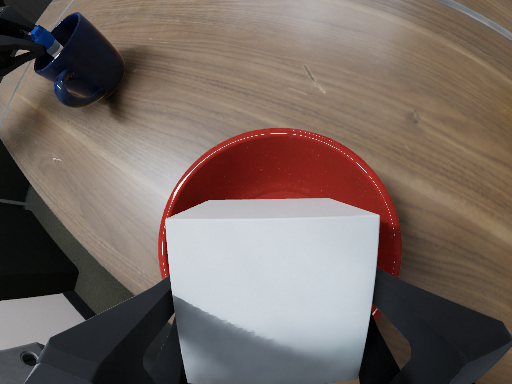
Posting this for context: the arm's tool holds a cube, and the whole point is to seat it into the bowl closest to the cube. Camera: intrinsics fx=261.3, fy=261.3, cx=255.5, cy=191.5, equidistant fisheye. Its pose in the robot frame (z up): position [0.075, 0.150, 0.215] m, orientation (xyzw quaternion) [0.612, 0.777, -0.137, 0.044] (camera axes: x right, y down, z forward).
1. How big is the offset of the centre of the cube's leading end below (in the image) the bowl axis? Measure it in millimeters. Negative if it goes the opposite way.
1

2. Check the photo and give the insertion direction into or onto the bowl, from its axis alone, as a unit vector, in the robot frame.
[0.00, 0.00, -1.00]

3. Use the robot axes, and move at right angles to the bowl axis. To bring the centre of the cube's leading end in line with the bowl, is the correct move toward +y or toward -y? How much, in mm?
-y, 3 mm

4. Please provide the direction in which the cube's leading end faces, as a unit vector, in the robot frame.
[-0.16, -0.25, -0.95]

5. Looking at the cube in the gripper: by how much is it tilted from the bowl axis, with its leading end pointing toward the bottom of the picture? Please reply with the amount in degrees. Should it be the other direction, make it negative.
-13

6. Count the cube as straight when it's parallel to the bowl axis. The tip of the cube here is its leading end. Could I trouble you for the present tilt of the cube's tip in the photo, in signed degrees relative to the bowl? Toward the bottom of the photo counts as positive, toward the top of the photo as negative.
-13°

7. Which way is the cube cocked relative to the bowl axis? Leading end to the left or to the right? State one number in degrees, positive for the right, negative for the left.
-12

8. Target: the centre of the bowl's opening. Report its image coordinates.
(270, 253)

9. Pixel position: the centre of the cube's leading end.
(269, 257)

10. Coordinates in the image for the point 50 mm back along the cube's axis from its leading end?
(272, 297)

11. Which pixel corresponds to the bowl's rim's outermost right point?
(391, 249)

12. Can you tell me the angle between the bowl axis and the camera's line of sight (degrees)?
11 degrees

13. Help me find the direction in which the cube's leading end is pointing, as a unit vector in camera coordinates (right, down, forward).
[0.03, -0.06, 1.00]

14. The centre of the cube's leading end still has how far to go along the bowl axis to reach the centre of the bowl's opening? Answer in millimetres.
Hard to tell when looking along the axis: probably 14 to 31 mm. A look from the side would help.

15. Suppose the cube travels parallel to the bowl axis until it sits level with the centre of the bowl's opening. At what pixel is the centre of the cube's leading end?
(275, 255)
